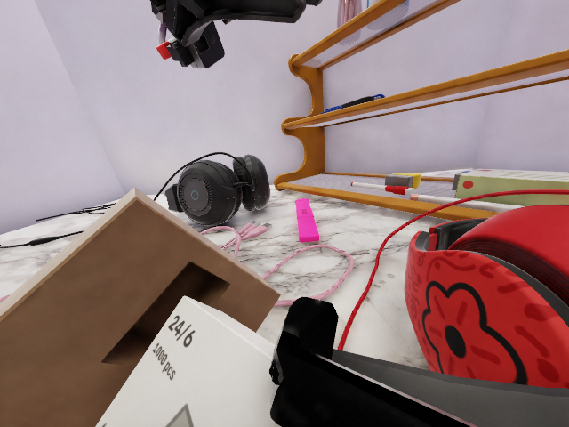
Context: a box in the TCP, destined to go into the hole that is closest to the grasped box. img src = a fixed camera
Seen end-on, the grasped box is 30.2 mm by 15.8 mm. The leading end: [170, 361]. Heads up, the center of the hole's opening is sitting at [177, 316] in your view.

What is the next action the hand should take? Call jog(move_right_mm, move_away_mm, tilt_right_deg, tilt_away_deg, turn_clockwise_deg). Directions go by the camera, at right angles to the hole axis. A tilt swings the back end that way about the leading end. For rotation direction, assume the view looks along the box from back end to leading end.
jog(4.2, -0.4, -12, 10, -1)
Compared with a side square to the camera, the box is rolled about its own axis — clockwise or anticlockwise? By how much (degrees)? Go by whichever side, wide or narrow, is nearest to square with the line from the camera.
anticlockwise, 27.1 degrees
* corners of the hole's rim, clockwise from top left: [190, 261], [230, 284], [164, 369], [100, 362]
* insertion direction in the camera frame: [-0.63, -0.21, 0.75]
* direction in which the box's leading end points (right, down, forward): [-0.77, 0.00, 0.64]
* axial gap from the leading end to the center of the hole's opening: 15 mm
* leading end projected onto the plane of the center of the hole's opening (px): [162, 324]
